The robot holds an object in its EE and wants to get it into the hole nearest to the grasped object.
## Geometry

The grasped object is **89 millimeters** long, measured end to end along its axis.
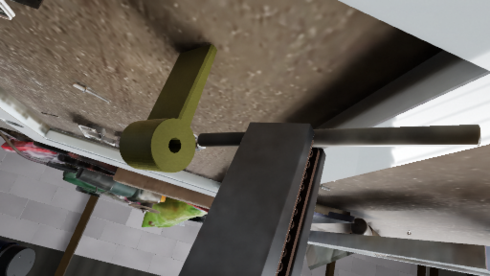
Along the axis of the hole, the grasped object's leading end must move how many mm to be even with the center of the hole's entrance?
21.0 mm
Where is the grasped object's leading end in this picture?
[201, 140]
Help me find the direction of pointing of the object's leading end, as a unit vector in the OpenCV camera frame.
[-0.85, 0.02, 0.52]
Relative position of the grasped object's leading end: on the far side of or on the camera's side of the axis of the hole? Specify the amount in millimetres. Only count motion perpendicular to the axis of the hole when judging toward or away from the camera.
Camera's side, 2.7 mm
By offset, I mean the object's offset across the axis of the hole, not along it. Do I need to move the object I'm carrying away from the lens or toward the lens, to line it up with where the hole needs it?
I need to move it away from the lens.
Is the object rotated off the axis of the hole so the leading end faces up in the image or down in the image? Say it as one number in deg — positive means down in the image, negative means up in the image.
1
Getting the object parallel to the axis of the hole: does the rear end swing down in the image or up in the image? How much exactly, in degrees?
Down, 1°
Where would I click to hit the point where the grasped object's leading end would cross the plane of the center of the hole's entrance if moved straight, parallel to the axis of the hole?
[170, 140]
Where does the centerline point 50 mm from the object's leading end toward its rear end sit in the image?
[322, 138]
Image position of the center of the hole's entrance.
[175, 145]
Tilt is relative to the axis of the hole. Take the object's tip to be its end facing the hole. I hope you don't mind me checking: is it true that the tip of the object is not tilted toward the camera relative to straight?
No
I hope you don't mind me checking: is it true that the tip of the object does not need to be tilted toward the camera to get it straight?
Yes
